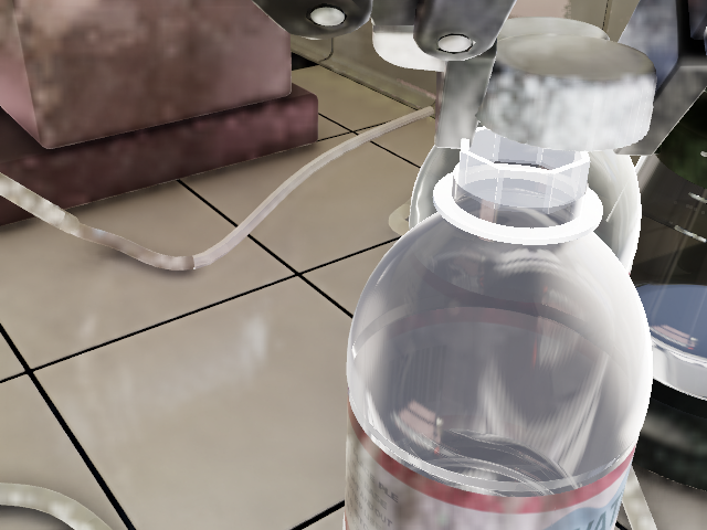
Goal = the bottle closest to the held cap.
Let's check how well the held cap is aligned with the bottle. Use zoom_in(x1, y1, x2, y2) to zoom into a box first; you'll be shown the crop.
zoom_in(360, 0, 680, 320)
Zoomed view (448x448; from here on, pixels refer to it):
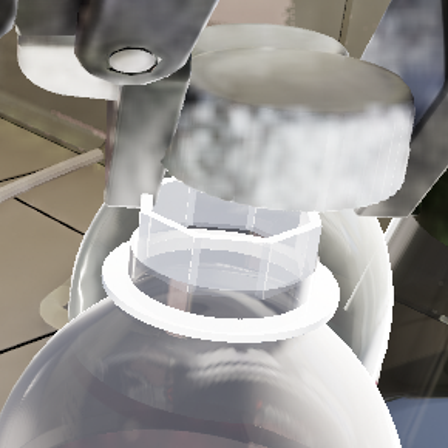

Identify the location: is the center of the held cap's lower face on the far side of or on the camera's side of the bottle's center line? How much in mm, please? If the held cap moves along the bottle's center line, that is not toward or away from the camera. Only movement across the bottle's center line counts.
Camera's side, 3 mm

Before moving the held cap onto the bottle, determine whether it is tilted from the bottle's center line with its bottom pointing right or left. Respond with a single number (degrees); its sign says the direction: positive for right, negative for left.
0

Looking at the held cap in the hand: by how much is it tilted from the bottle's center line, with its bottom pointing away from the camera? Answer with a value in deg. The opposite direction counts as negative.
0

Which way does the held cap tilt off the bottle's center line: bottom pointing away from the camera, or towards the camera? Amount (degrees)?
0°

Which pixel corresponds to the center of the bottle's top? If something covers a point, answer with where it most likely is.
(229, 204)

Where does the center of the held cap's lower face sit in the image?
(278, 166)

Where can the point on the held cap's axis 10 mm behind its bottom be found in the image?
(291, 88)

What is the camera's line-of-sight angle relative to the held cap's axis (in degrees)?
70°

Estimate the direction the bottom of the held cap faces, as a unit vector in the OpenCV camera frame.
[-0.02, 0.86, 0.51]

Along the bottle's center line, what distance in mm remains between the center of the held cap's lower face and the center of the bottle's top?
7 mm

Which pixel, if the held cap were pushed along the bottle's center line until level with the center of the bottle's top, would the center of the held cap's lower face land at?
(270, 217)

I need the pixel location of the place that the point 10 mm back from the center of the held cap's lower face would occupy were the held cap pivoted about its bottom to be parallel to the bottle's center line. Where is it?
(291, 88)
